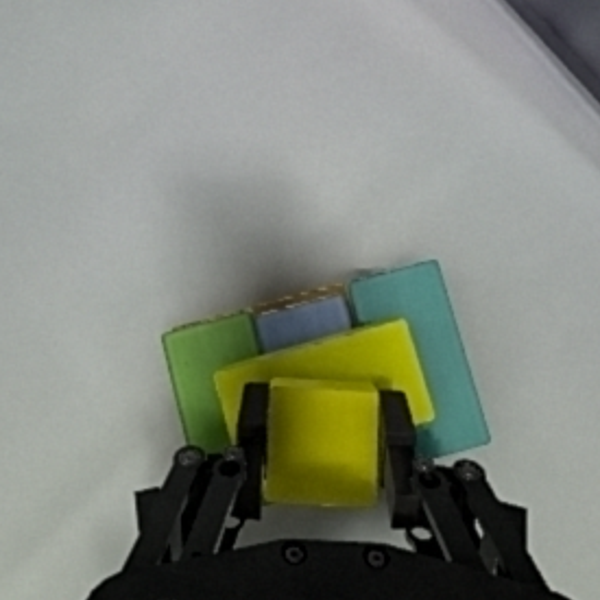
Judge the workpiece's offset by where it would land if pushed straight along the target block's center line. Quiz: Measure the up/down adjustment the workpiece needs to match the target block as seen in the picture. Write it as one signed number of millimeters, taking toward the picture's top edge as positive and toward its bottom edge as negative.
+10.0 mm
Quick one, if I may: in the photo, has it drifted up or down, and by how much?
Down, 10.0 mm
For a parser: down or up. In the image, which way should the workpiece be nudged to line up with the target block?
up
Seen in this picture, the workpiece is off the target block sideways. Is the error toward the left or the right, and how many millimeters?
Toward the left, 1.3 mm
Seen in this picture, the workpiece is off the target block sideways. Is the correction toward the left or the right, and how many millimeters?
Toward the right, 1.3 mm
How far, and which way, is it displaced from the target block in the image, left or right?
1.3 mm left
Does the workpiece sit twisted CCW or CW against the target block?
It sits twisted 19° CW.
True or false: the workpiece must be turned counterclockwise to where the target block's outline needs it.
True
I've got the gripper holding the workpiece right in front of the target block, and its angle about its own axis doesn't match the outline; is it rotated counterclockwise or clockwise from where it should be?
It's rotated 19° clockwise from where it should be.
